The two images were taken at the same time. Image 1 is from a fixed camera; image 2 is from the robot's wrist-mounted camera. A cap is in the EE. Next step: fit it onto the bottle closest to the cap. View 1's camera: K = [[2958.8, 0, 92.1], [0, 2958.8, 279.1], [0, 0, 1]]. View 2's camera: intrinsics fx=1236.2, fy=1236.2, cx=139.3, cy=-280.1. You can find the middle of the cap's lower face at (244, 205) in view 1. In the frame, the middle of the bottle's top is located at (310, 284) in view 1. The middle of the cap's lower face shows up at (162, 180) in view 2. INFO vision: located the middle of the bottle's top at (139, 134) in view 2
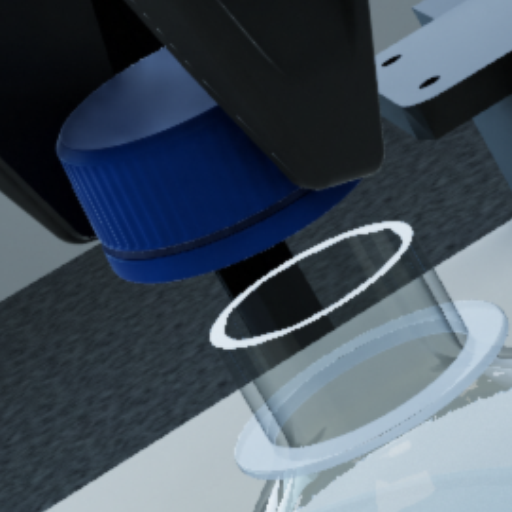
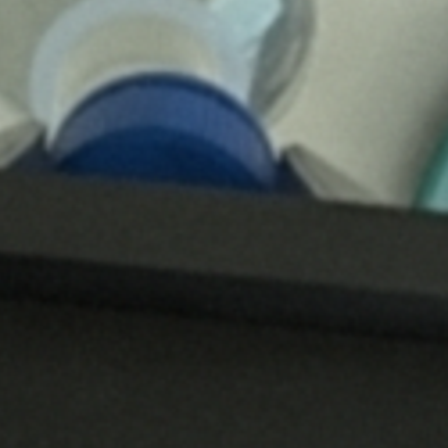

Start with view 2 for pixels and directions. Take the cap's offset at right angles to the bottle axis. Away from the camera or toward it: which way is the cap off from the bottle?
away

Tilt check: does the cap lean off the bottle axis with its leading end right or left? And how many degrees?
right, 6°

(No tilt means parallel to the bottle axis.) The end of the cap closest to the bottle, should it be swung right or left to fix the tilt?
It should be swung left.

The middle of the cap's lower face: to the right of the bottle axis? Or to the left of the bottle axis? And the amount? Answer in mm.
right, 2.8 mm

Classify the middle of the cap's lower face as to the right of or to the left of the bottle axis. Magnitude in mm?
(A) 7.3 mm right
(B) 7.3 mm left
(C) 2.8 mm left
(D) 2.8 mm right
D

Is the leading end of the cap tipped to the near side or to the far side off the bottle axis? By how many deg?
far side, 2°

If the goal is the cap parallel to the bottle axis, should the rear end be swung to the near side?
no
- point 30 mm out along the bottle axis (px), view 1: (168, 37)
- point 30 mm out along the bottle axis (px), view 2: (141, 274)
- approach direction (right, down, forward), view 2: [-0.01, -0.20, 0.98]
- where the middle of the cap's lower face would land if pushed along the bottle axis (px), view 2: (160, 138)
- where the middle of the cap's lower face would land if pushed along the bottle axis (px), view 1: (291, 288)
